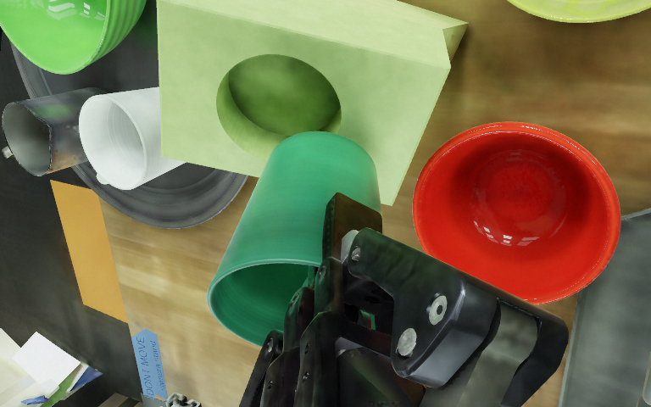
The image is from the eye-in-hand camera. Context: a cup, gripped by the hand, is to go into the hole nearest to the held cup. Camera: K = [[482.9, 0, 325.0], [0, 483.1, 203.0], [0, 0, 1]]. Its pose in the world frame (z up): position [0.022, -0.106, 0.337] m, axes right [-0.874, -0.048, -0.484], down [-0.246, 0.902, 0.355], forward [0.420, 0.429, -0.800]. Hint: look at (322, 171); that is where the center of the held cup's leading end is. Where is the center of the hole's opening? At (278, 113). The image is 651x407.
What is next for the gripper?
Tilt the cup's rear end 5 degrees toward the camera, pivoting on its leading end. Move the cup 27.4 mm left and 21.1 mm toward the camera. Then push it straight in.
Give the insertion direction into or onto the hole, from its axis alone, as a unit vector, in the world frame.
[0.40, -0.30, -0.87]
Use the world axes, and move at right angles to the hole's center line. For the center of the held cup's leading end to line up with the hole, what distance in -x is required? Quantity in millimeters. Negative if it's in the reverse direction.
-17.9
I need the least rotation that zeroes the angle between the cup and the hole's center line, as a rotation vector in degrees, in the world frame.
[5, -1, 2]
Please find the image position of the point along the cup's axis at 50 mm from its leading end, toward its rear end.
(310, 250)
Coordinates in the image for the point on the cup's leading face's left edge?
(268, 160)
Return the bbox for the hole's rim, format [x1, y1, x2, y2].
[216, 54, 341, 163]
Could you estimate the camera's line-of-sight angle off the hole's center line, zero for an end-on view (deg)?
34 degrees
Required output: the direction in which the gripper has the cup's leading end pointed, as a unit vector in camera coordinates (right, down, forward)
[0.10, -0.74, 0.66]
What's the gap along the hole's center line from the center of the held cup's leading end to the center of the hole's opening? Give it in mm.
11.9 mm
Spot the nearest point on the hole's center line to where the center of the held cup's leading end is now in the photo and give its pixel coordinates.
(274, 126)
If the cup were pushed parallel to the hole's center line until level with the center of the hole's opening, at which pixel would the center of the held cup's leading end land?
(324, 157)
